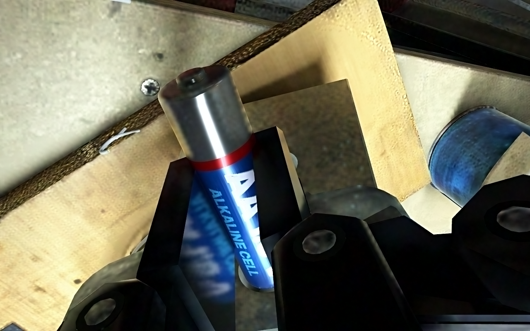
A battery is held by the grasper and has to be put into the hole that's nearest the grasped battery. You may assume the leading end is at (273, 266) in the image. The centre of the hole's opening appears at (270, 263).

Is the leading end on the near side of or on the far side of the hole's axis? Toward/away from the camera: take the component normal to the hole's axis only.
near side

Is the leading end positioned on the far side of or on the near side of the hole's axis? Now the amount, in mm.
near side, 9 mm

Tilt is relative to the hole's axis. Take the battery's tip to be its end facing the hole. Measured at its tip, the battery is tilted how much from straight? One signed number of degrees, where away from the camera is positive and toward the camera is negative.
-6°

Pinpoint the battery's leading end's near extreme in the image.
(281, 286)

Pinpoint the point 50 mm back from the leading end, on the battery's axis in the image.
(190, 75)

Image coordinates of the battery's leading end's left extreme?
(246, 279)

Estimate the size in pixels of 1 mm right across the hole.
3.8

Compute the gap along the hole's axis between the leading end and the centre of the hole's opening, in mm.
8 mm

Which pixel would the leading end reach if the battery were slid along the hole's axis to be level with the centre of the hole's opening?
(282, 287)
